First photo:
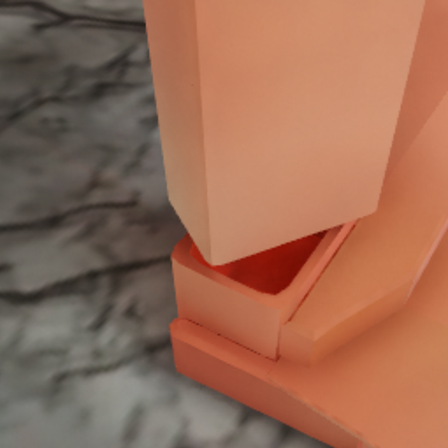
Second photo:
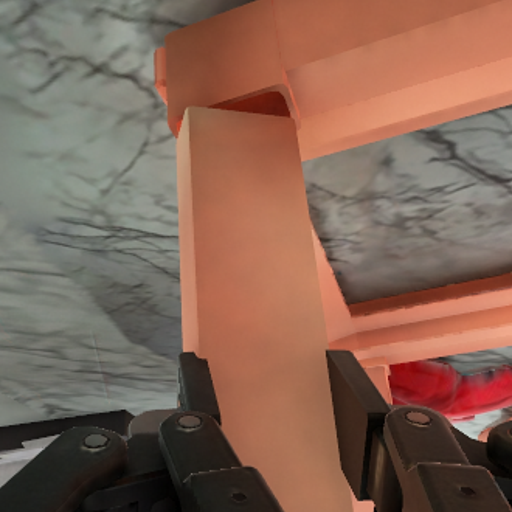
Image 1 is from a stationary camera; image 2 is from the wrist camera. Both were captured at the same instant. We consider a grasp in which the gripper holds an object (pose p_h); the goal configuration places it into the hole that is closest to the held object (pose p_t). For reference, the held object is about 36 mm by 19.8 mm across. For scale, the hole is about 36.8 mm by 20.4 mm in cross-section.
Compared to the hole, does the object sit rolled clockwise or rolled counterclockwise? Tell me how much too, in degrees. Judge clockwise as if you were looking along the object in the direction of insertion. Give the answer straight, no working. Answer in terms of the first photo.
Clockwise, 33°

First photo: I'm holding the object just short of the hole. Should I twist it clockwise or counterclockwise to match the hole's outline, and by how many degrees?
Counterclockwise, 33 degrees.

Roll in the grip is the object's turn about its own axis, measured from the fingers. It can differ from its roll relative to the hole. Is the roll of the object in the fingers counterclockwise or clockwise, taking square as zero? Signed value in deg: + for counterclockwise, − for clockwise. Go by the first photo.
-8

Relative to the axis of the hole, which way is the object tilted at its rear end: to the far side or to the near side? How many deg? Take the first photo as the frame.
Far side, 1°

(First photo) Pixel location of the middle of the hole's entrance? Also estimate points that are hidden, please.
(279, 216)

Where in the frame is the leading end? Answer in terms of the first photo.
(276, 202)

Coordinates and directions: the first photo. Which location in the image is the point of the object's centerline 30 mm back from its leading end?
(283, 76)

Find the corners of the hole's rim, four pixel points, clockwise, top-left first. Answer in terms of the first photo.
(279, 142), (363, 183), (278, 302), (179, 254)

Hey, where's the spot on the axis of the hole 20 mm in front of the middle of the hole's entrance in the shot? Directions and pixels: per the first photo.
(285, 143)

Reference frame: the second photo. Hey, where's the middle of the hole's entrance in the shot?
(234, 125)

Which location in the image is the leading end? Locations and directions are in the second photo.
(234, 133)

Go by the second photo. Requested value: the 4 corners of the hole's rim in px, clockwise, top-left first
(171, 122), (281, 87), (296, 128), (194, 158)

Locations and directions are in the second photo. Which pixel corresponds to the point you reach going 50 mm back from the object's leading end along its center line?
(245, 264)

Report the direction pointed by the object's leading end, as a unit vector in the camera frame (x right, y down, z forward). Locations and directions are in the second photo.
[-0.02, -0.88, 0.47]

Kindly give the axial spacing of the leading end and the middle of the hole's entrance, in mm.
4 mm

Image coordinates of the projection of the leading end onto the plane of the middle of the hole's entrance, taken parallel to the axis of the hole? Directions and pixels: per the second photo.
(233, 124)

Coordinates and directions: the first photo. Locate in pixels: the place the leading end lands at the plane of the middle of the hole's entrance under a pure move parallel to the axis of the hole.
(275, 215)
